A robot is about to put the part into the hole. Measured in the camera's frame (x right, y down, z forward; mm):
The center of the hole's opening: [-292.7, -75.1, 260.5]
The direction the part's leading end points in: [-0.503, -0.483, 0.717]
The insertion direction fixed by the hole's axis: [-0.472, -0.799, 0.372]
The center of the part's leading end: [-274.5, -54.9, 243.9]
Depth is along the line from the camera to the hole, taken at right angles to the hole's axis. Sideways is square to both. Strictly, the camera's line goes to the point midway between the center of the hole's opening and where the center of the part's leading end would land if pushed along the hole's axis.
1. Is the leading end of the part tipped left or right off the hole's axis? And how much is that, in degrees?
right, 13°
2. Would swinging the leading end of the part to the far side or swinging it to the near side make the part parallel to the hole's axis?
near side
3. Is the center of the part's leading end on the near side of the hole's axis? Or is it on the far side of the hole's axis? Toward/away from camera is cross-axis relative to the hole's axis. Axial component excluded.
near side
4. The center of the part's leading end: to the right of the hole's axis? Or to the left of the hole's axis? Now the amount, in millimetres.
left, 1.1 mm
